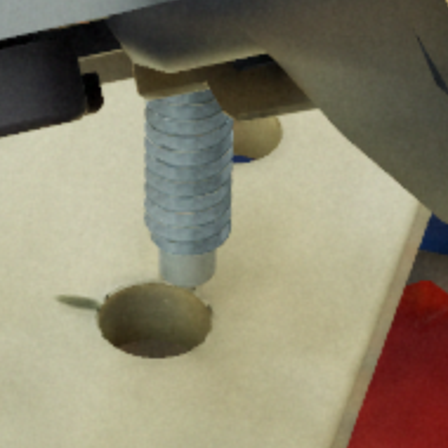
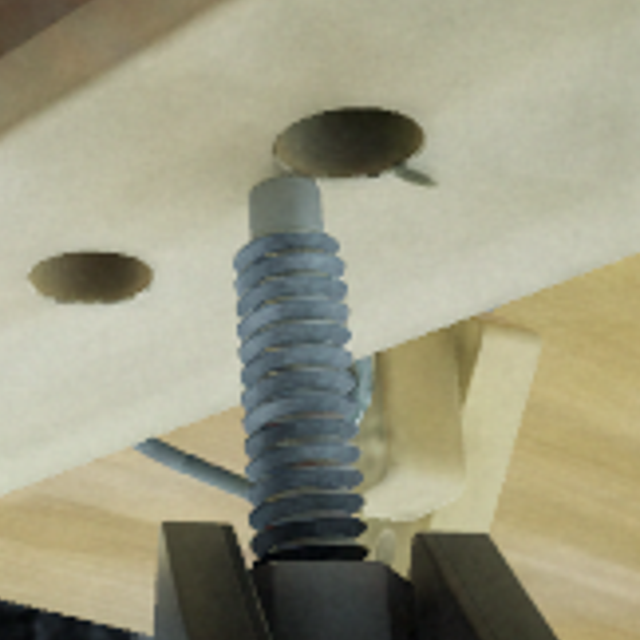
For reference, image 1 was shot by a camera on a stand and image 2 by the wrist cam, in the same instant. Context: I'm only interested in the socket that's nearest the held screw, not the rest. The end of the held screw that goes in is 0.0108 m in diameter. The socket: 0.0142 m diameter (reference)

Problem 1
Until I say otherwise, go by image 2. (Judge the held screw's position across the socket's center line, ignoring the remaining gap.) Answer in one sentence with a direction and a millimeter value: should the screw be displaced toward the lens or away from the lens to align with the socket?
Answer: It should be displaced 3 mm toward the lens.
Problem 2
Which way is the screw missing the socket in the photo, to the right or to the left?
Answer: It's missing it to the left.
